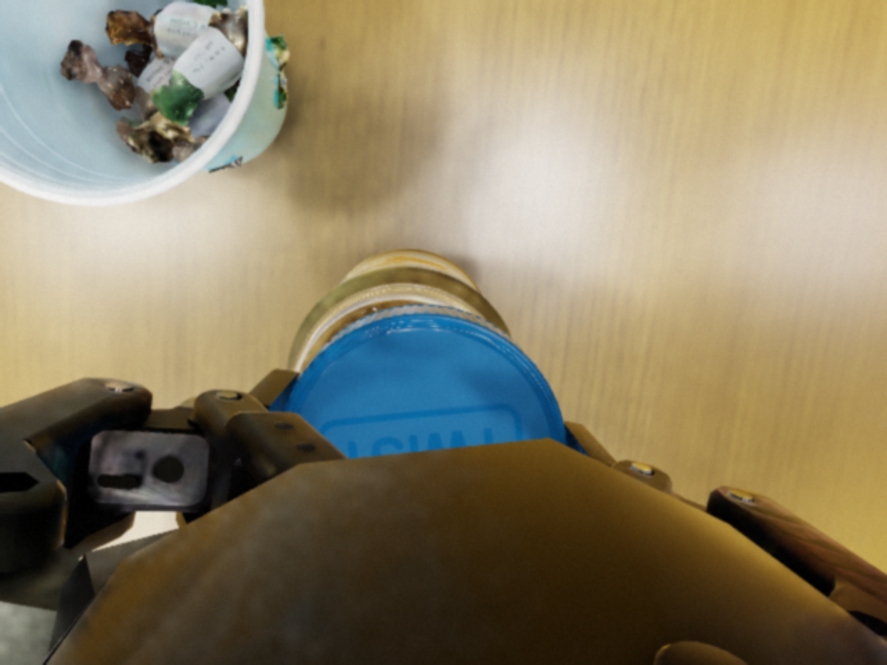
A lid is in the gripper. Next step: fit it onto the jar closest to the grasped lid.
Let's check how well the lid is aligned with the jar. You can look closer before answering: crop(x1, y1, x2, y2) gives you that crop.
crop(260, 50, 780, 570)
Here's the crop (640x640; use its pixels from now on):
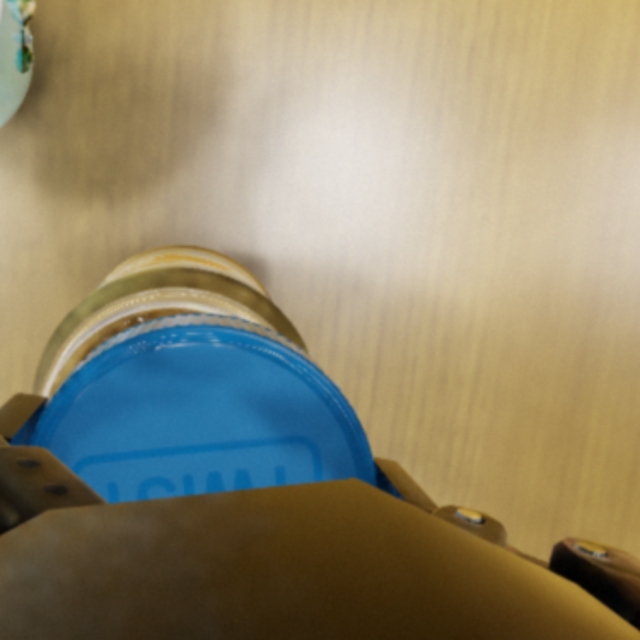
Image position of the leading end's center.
(198, 476)
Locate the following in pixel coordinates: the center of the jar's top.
(174, 438)
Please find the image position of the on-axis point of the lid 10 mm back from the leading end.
(198, 490)
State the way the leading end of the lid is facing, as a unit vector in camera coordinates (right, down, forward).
[-0.04, -0.13, 0.99]
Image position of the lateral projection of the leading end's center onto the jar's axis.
(173, 451)
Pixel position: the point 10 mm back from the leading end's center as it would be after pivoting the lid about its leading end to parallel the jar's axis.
(198, 493)
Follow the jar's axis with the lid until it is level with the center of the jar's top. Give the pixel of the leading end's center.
(198, 462)
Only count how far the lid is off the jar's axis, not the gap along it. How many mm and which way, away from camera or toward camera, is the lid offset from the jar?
6 mm away from the camera.
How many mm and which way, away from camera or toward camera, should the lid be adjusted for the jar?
6 mm toward the camera.
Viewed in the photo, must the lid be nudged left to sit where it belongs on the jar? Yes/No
Yes
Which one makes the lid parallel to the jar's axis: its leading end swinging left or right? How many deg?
0 degrees
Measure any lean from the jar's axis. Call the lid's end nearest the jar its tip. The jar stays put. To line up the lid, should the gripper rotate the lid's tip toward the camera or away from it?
Rotate the tip 4° toward the camera.
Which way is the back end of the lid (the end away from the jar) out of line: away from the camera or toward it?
Toward it
